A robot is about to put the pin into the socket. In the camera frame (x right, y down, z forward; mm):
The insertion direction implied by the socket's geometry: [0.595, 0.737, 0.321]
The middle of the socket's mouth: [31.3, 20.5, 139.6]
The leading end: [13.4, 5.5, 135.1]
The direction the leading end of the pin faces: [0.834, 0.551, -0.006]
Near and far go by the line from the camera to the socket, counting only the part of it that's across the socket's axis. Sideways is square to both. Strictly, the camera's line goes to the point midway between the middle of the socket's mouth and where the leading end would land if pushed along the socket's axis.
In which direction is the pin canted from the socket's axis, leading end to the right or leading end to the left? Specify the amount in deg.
19.0° right
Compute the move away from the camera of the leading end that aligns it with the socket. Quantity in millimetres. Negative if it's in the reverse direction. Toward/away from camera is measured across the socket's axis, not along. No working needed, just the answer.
-2.7
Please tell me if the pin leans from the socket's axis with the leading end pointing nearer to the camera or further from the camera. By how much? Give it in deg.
17.7° nearer
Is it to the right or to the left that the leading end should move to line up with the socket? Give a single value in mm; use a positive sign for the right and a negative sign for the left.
+4.7
